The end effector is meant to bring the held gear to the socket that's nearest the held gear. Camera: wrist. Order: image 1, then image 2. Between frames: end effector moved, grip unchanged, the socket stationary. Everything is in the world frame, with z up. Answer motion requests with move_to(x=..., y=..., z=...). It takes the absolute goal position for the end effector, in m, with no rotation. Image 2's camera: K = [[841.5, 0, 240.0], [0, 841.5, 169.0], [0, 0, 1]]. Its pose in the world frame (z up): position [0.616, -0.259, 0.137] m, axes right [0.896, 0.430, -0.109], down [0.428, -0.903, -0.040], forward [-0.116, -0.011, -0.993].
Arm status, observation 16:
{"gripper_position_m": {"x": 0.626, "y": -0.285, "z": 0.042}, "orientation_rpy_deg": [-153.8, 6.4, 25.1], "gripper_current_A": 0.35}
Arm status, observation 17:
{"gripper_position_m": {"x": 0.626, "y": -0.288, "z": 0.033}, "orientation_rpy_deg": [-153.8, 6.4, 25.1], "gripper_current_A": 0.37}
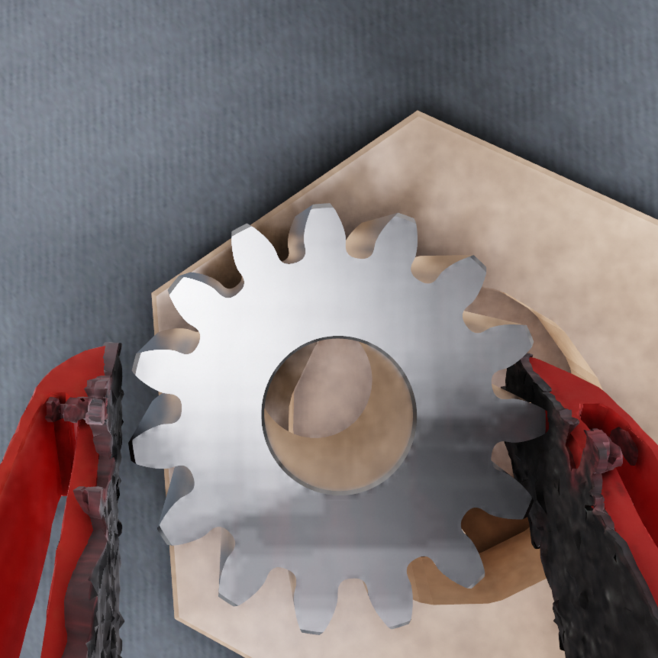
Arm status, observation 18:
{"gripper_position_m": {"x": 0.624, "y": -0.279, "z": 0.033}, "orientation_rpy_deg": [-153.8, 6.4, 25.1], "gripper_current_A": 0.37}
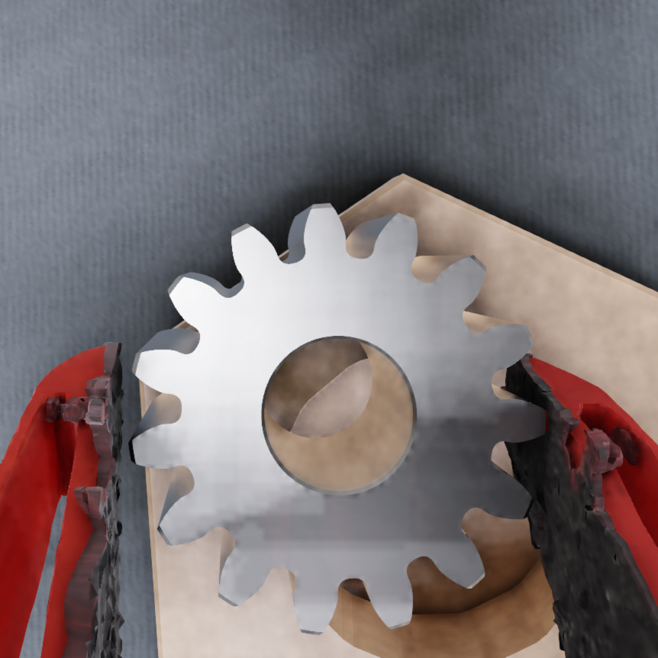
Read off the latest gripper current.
0.37 A

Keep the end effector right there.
move_to(x=0.624, y=-0.279, z=0.033)

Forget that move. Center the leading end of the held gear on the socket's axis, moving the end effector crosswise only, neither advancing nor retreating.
move_to(x=0.646, y=-0.288, z=0.033)
